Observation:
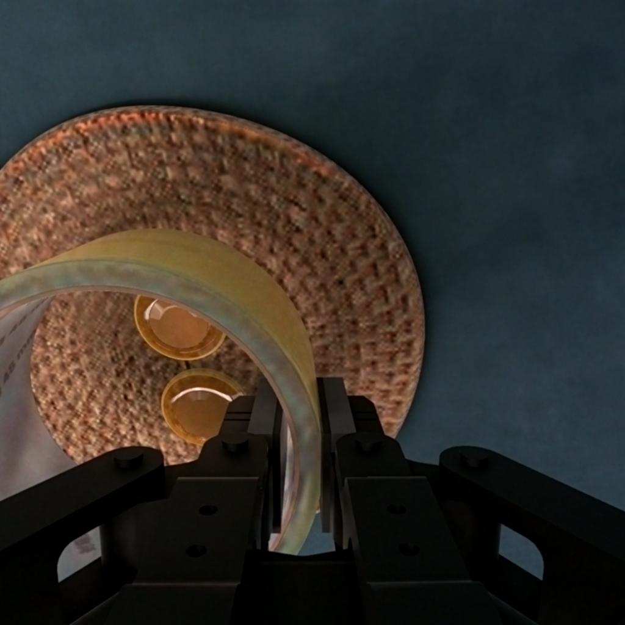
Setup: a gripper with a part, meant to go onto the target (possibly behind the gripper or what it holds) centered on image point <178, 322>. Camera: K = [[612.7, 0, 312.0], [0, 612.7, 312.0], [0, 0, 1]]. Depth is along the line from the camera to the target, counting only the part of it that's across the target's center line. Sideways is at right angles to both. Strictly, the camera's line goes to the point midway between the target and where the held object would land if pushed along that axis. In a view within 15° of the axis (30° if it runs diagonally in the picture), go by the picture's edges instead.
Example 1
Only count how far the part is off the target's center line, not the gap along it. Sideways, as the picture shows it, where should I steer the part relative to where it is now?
Further left
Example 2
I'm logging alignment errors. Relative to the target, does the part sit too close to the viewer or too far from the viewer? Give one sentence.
It sits too far from the viewer.
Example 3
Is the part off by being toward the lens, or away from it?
Away from the lens, 9.6 mm.
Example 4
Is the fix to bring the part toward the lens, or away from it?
Toward the lens, 9.6 mm.
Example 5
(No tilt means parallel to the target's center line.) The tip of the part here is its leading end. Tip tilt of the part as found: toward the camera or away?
As found, the tip is tilted 12° away from the camera.
